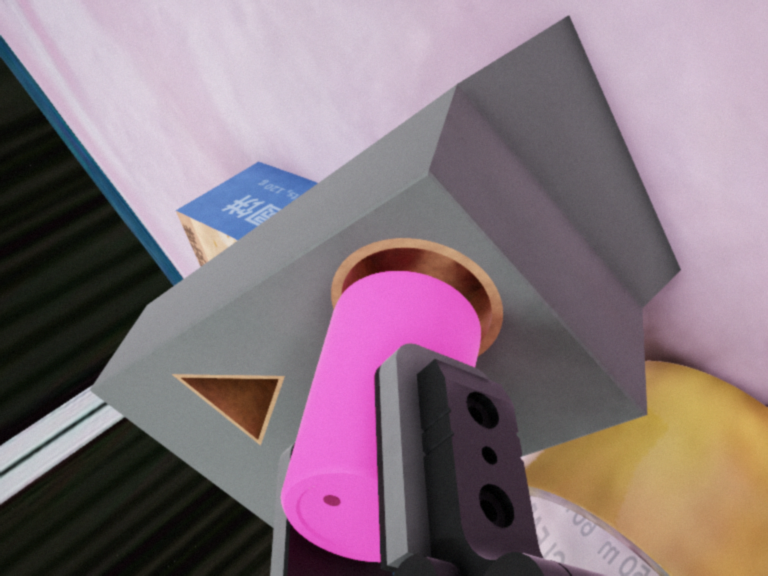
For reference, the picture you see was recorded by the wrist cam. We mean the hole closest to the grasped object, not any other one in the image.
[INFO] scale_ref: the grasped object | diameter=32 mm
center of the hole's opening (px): [415, 308]
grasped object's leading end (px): [406, 328]
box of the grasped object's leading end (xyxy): [334, 270, 481, 380]
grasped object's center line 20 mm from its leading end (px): [390, 398]
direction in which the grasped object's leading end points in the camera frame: [0.18, -0.64, 0.75]
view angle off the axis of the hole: 44 degrees
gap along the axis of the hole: 5 mm
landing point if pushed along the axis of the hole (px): [410, 312]

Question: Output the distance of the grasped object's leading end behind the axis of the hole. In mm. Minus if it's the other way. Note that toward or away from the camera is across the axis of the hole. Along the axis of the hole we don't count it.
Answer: 2

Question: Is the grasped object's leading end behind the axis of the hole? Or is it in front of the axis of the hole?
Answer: behind

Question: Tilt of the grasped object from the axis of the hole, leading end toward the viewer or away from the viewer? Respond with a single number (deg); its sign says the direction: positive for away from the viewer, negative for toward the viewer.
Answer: 1

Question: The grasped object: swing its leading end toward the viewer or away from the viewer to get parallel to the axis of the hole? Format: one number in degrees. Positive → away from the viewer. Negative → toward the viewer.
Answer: -1
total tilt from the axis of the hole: 2 degrees
